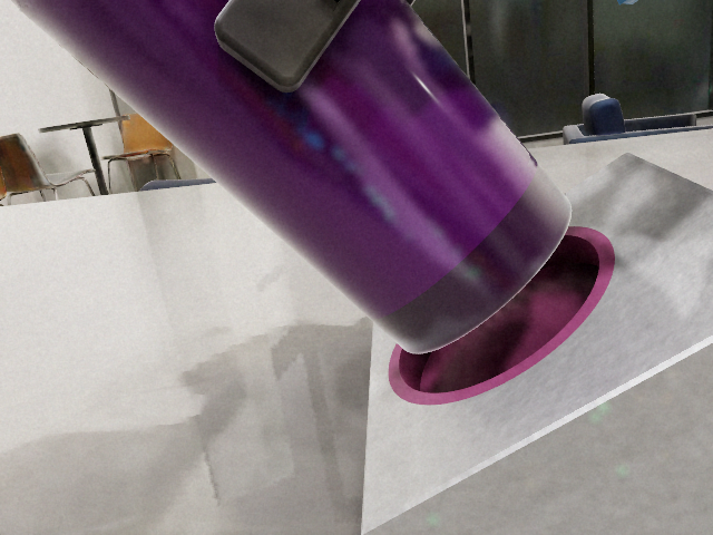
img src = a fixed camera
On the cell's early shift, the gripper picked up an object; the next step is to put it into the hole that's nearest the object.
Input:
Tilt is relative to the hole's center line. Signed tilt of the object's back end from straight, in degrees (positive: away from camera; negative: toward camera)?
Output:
+7.0°
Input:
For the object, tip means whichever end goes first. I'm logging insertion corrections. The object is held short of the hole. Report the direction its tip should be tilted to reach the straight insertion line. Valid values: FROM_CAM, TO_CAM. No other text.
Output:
FROM_CAM
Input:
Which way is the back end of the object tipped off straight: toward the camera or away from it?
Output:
The back end is tipped away from the camera.
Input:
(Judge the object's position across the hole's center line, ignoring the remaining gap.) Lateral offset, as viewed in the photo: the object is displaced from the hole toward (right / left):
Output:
Right
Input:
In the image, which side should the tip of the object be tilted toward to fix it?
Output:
Left
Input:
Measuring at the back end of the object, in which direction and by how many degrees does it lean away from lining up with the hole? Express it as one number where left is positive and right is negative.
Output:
+6.9°
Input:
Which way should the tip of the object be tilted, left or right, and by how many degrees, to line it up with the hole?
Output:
Left, 6.9 degrees
